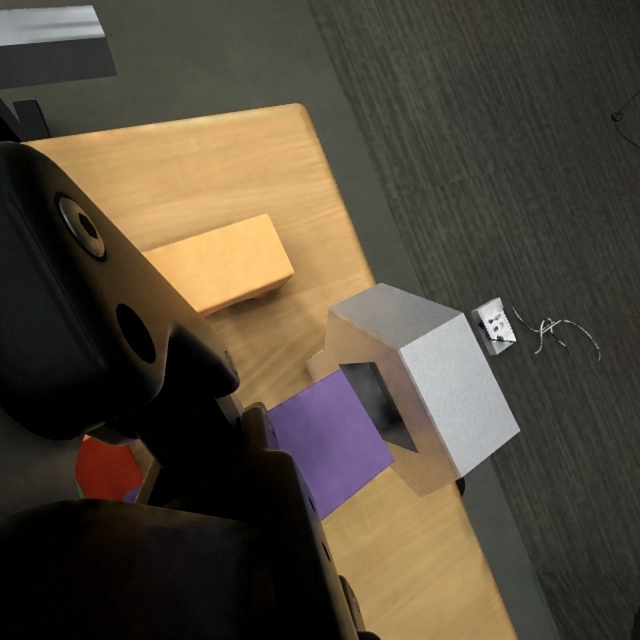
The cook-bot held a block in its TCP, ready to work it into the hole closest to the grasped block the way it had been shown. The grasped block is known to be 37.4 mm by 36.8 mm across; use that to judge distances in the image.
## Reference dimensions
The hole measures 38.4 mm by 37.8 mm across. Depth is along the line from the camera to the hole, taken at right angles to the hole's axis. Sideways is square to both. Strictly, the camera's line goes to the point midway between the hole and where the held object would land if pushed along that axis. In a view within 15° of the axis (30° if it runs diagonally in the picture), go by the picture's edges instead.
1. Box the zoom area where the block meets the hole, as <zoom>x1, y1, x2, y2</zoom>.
<zoom>260, 300, 470, 510</zoom>
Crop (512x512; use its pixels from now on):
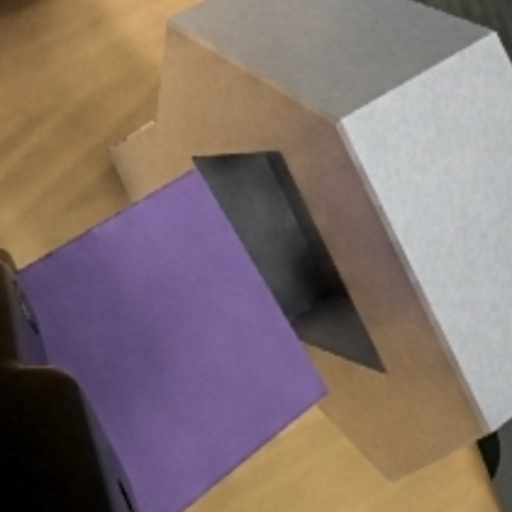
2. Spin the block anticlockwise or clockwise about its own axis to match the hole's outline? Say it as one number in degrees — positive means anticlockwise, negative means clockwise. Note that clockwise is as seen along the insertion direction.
-11
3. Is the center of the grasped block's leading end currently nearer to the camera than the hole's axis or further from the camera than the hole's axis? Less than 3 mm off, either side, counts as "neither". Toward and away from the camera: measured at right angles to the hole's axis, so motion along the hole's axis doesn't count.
neither
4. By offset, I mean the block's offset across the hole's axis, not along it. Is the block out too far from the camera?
No
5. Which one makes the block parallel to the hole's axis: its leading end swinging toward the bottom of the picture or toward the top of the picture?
Down
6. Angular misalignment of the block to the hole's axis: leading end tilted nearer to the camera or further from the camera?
Further
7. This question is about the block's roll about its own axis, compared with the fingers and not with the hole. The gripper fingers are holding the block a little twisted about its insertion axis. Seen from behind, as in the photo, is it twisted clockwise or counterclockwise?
Counterclockwise
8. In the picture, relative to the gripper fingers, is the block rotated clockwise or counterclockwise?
It's rotated counterclockwise.
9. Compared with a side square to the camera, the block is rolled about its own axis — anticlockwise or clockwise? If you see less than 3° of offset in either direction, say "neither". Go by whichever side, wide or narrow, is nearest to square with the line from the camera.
Clockwise
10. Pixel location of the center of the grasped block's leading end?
[212, 290]
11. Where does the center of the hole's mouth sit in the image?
[277, 252]
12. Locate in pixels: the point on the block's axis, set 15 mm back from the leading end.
[138, 340]
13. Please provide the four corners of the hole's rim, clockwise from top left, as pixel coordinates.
[190, 156], [279, 150], [388, 376], [275, 331]
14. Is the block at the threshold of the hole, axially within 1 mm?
No
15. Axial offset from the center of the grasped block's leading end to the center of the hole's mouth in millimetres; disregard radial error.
14 mm
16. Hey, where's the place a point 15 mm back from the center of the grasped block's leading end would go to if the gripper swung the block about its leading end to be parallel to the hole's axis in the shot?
[134, 338]
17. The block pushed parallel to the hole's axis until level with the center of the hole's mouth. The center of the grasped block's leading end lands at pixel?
[279, 248]
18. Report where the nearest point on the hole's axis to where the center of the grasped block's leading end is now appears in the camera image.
[210, 293]
